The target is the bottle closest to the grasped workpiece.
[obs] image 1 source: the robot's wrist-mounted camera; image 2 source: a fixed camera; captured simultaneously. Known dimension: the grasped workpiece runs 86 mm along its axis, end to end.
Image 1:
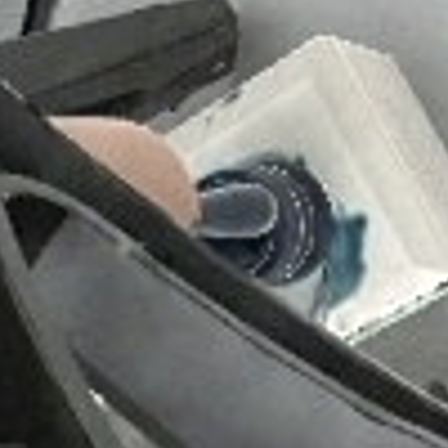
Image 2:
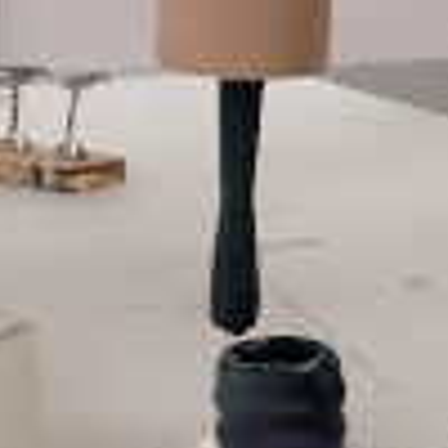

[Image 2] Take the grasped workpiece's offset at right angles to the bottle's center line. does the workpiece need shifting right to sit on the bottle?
yes

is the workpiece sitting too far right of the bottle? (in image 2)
no

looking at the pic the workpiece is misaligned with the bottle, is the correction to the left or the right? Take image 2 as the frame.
to the right

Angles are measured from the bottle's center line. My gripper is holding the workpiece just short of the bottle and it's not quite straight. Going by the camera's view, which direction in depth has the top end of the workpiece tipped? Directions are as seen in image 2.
Toward the camera

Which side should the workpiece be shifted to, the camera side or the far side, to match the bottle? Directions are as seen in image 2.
The camera side, 2.3 mm.

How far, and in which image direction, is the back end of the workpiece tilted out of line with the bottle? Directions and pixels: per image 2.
3° to the right

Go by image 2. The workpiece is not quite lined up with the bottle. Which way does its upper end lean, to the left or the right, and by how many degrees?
To the right, 3°
